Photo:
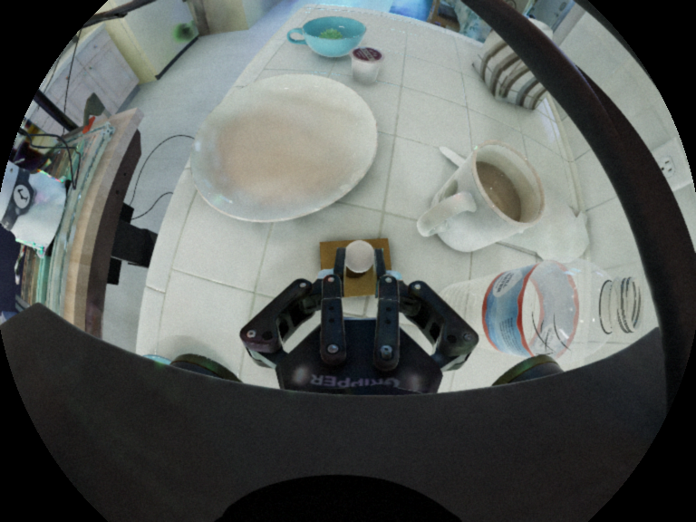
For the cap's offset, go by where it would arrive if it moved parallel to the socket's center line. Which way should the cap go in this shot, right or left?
It should go left.
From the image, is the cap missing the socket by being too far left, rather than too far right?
No
